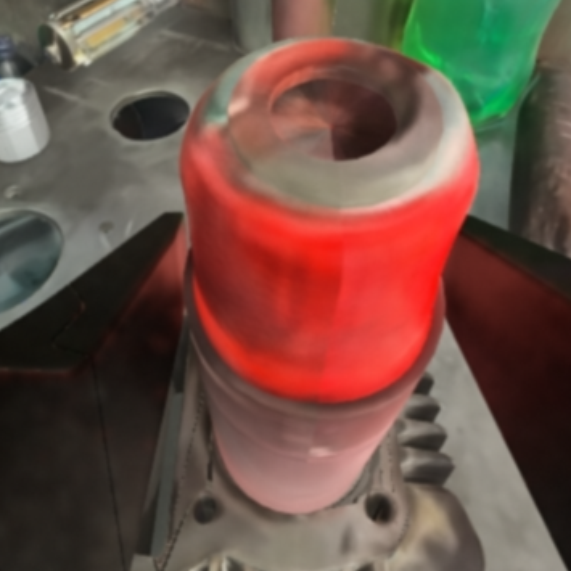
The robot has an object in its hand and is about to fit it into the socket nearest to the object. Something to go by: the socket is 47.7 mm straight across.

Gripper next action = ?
Swing the object's upper end 5.8° away from the camera, pivoting on its leading end. Shift the object 0.7 mm left and 2.2 mm away from the camera. Then guide it straight in.
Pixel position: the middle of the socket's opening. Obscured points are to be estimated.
[287, 424]
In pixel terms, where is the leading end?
[289, 423]
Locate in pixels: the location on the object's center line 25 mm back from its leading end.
[293, 398]
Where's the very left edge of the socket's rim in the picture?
[214, 413]
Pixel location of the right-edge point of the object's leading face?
[365, 435]
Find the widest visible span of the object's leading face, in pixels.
166
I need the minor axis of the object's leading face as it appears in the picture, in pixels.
146
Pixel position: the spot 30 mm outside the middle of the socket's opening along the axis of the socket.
[289, 382]
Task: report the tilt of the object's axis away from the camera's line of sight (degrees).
14.6
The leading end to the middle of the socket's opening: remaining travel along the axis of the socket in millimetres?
6.2 mm
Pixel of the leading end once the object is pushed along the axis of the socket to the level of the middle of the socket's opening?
[289, 431]
